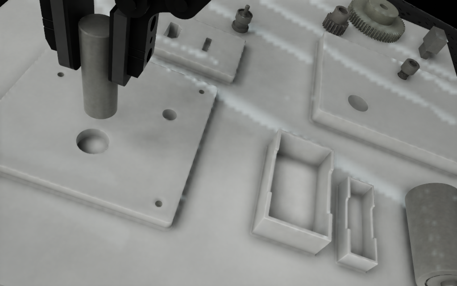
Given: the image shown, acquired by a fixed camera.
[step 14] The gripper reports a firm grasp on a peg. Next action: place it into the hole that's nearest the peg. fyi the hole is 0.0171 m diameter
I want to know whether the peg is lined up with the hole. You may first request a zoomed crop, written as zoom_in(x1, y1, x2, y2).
zoom_in(0, 10, 190, 200)
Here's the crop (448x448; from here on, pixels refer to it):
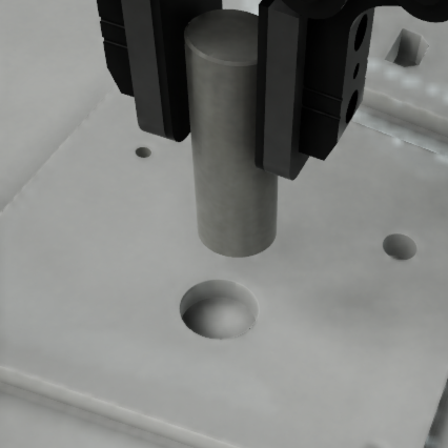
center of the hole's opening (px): [219, 308]
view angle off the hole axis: 37 deg
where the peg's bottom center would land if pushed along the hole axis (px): [233, 302]

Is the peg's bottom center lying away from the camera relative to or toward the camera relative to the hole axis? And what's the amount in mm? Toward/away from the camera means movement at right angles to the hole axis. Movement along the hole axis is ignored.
away, 1.9 mm

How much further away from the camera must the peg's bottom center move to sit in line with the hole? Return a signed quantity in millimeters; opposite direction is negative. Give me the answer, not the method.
-1.9

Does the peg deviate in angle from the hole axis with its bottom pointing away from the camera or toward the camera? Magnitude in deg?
toward, 2 deg

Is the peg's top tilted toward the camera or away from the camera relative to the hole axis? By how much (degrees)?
away, 2 deg
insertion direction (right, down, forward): [-0.29, 0.59, 0.75]

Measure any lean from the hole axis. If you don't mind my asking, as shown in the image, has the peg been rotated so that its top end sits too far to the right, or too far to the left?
Its top end sits 3° too far to the left.
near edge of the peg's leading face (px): [236, 259]
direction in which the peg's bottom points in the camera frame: [-0.23, 0.62, 0.75]
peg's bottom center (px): [237, 231]
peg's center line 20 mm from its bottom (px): [236, 161]

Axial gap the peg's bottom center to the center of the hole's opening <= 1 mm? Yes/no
no
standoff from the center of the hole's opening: 25.5 mm
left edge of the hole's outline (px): [180, 306]
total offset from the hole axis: 3.5 mm
